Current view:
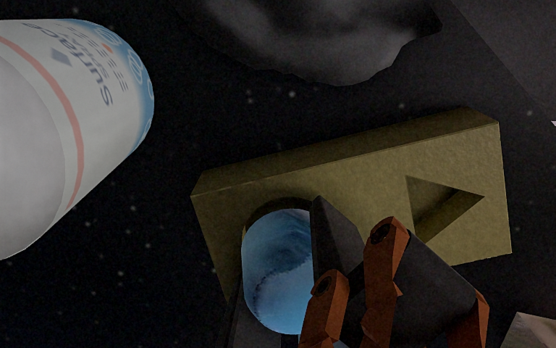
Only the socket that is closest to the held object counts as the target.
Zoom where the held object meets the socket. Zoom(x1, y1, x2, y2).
zoom(190, 138, 400, 348)
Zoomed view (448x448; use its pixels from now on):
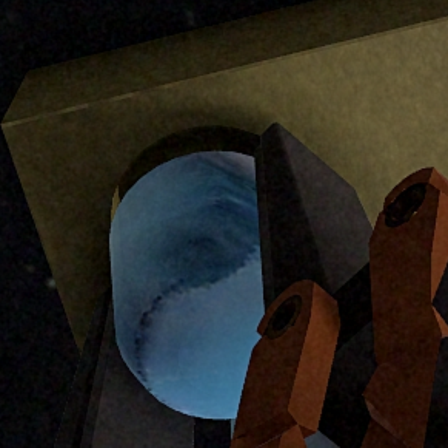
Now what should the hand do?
Tilt the held object's tail end 6 degrees to the left and 7 degrees nearer to the camera, pivoting on its leading end. Then push it straight in.
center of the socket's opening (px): (212, 219)
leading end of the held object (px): (209, 237)
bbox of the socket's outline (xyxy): [111, 126, 313, 307]
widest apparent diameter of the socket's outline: 202 px
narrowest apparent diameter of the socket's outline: 181 px
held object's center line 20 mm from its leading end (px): (223, 304)
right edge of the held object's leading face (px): (308, 229)
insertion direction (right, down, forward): [0.01, -0.33, 0.94]
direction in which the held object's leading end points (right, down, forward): [-0.10, -0.44, 0.89]
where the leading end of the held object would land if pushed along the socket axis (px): (209, 219)
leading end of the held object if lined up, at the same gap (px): (212, 238)
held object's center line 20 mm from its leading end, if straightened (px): (211, 293)
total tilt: 9 degrees
